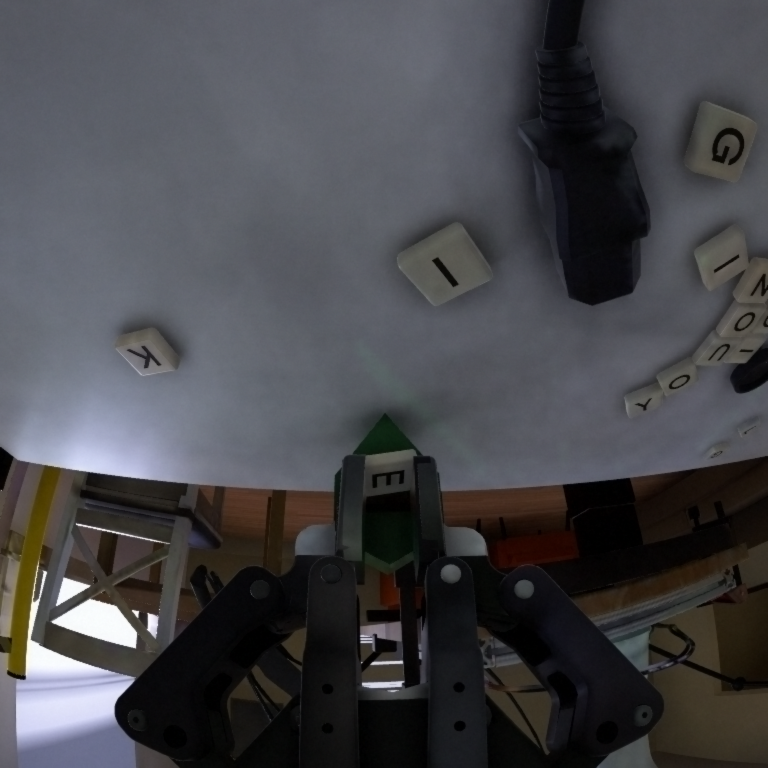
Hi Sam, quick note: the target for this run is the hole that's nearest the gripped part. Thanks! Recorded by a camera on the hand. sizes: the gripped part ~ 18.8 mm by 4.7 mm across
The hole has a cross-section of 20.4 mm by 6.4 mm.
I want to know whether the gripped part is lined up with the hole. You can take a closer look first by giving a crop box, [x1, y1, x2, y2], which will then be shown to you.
[340, 410, 450, 520]
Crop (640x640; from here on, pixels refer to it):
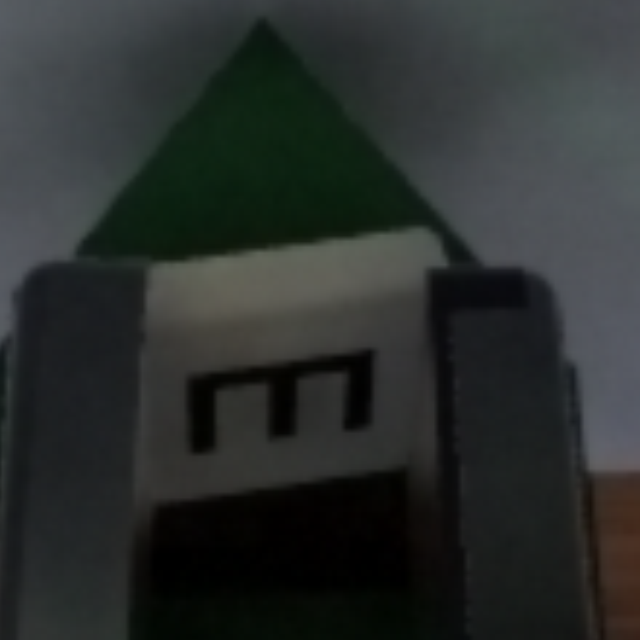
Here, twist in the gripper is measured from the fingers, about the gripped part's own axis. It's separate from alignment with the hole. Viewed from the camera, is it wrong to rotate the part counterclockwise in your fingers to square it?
Yes
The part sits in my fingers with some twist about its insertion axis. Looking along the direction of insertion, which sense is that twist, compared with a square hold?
Counterclockwise
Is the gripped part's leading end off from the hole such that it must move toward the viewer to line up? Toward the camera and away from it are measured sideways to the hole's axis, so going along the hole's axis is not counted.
Yes
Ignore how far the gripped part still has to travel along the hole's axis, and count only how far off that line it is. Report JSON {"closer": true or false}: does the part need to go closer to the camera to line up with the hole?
{"closer": true}
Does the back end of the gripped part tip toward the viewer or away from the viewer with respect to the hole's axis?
Away
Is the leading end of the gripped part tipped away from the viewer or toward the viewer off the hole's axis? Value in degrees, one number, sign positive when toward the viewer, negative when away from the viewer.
14
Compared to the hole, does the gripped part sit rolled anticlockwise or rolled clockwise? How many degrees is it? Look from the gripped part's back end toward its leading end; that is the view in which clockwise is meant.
Anticlockwise, 9 degrees
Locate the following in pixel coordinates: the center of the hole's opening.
(279, 540)
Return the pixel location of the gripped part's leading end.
(282, 460)
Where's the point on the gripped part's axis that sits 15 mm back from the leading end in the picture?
(286, 315)
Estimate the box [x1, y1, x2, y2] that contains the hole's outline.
[116, 488, 445, 591]
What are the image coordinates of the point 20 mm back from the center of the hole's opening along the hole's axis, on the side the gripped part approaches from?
(287, 432)
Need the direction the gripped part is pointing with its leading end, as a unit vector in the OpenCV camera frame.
[-0.01, 0.76, 0.66]
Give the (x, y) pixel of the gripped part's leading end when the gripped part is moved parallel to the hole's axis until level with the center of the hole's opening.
(281, 474)
